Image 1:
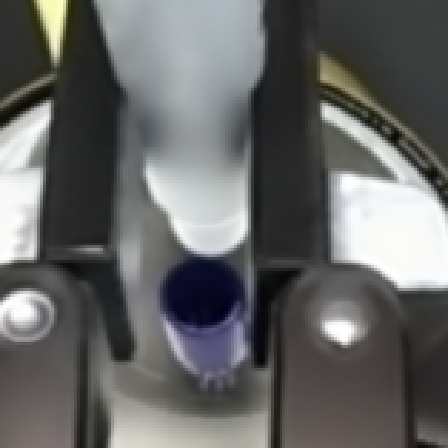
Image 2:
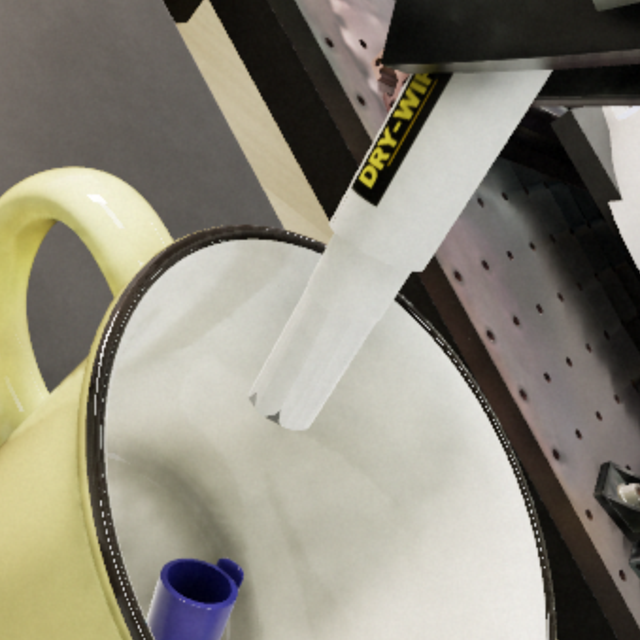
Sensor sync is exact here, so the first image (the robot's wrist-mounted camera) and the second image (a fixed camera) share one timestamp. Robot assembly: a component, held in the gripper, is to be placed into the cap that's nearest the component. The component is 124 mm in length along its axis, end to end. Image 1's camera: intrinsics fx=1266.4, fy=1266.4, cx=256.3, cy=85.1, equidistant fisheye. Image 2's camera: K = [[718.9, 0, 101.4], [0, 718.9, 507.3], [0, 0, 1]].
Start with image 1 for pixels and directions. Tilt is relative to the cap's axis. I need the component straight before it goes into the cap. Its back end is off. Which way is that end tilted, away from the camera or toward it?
Toward the camera.
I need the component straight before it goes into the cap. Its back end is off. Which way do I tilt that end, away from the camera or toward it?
Away from the camera.
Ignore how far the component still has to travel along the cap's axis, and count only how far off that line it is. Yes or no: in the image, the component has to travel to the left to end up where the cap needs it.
Yes
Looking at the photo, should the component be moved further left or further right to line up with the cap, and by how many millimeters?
Further left, 4 mm
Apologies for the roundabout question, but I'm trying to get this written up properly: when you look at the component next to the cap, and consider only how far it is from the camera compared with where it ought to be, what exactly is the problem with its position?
It's too close to the camera
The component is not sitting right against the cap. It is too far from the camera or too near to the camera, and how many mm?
Too near to the camera, by 2 mm.
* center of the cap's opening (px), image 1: (201, 295)
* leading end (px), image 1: (210, 218)
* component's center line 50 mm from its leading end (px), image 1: (198, 124)
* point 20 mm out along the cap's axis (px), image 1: (193, 254)
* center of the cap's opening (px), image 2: (199, 581)
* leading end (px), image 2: (279, 408)
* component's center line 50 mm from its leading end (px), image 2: (463, 98)
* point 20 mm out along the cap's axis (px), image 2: (227, 497)
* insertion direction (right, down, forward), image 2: [-0.19, 0.83, 0.52]
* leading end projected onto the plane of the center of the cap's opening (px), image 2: (218, 581)
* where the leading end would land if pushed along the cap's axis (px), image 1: (223, 302)
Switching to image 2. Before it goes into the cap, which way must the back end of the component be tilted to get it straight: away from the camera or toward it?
The back end must be tilted 6° away from the camera.
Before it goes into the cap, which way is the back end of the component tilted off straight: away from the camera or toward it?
The back end is tilted 6° toward the camera.
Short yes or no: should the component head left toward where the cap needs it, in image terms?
Yes
